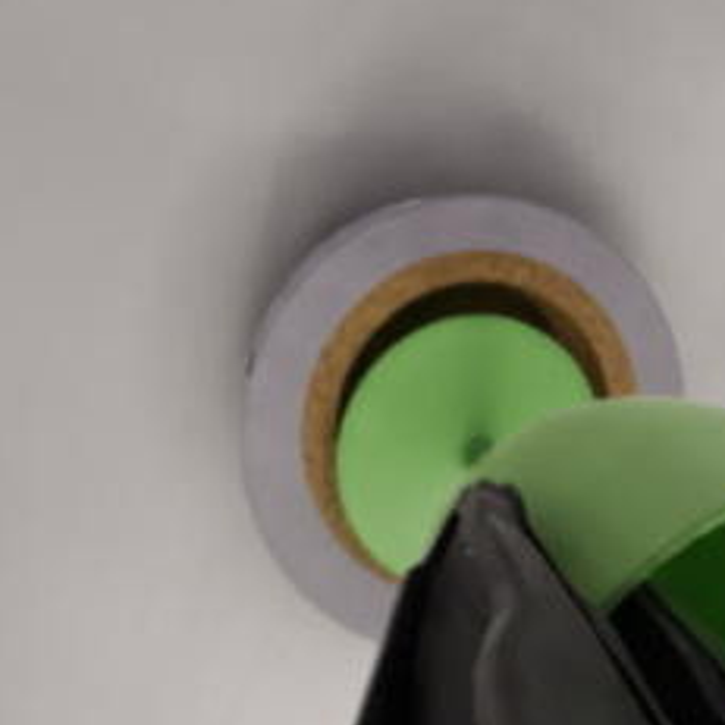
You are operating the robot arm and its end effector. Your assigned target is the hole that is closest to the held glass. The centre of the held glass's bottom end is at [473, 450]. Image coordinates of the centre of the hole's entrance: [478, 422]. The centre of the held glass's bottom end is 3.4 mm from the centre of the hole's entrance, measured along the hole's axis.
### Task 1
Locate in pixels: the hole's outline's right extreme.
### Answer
[610, 413]
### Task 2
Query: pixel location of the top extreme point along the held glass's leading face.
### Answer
[473, 314]
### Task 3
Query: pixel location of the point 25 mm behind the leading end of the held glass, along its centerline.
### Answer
[496, 476]
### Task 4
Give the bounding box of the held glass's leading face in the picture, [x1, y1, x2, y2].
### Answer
[335, 314, 599, 588]
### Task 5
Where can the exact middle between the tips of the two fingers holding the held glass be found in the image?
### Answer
[555, 495]
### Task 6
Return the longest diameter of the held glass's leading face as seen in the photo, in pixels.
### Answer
281
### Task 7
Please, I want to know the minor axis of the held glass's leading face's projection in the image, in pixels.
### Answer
255
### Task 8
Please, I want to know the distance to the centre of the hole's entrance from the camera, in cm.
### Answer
26.3 cm
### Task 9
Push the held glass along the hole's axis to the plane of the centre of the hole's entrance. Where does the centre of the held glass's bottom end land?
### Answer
[470, 446]
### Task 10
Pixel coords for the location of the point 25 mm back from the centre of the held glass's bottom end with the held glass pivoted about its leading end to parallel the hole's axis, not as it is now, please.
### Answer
[494, 476]
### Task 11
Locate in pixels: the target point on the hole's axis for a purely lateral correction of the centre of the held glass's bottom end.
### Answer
[481, 425]
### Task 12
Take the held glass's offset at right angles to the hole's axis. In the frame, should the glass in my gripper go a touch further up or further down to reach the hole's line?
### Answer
up
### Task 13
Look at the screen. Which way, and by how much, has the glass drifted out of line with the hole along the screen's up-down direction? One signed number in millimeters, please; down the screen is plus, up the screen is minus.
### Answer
+6.8 mm
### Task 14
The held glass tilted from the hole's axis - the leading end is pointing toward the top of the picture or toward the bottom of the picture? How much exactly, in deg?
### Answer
0 degrees
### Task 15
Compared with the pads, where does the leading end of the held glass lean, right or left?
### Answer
left
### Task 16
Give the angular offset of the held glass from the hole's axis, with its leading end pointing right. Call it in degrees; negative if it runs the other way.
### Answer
-1
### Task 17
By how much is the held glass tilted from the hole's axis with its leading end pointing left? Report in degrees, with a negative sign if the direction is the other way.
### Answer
1
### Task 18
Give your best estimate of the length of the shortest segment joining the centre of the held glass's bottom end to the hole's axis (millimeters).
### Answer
7.1
